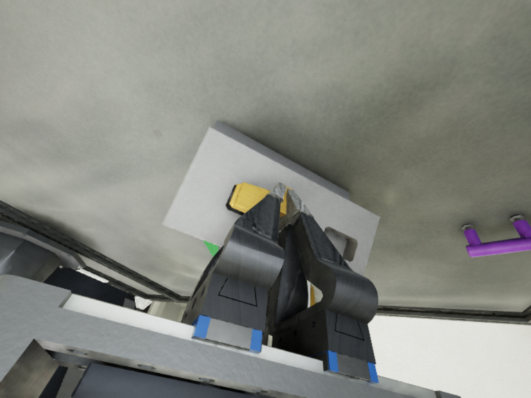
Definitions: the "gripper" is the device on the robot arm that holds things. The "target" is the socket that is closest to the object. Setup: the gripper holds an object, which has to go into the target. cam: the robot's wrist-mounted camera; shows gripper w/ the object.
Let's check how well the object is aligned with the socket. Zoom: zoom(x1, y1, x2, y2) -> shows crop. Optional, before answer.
zoom(210, 150, 310, 250)
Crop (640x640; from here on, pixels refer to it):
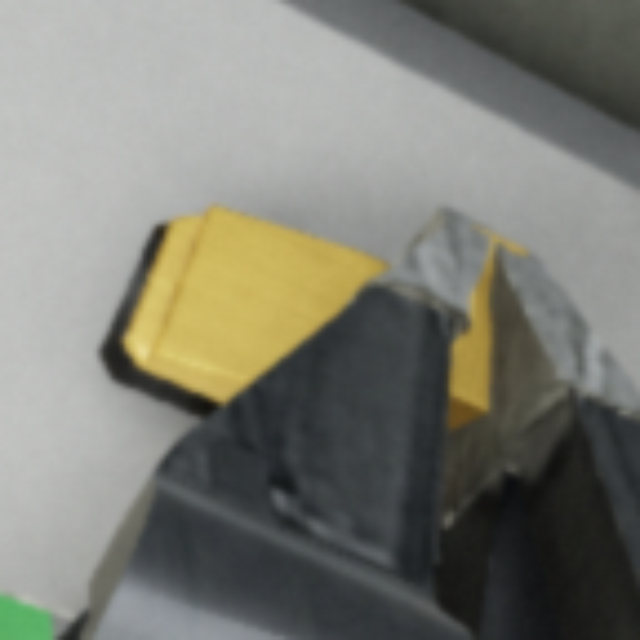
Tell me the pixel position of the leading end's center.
(292, 348)
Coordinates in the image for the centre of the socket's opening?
(270, 353)
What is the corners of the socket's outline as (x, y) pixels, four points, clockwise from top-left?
(161, 209), (434, 336), (374, 491), (90, 371)
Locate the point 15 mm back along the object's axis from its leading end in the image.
(348, 295)
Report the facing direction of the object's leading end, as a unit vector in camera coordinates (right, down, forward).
[-0.39, 0.35, 0.85]
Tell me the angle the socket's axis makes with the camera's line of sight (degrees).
17
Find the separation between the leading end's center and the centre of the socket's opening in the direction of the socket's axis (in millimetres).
8.1
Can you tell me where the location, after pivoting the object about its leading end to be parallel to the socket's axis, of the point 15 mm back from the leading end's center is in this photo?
(340, 340)
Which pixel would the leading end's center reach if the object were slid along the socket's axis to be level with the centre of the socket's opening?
(269, 351)
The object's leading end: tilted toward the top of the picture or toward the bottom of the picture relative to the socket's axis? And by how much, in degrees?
16 degrees down
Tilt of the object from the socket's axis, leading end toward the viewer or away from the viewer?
toward
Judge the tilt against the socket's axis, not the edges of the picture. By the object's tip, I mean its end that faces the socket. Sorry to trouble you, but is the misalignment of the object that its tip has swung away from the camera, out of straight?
No
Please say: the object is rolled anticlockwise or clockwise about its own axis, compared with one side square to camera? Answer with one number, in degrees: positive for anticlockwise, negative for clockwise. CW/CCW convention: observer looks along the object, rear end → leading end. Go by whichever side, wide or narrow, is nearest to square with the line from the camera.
25
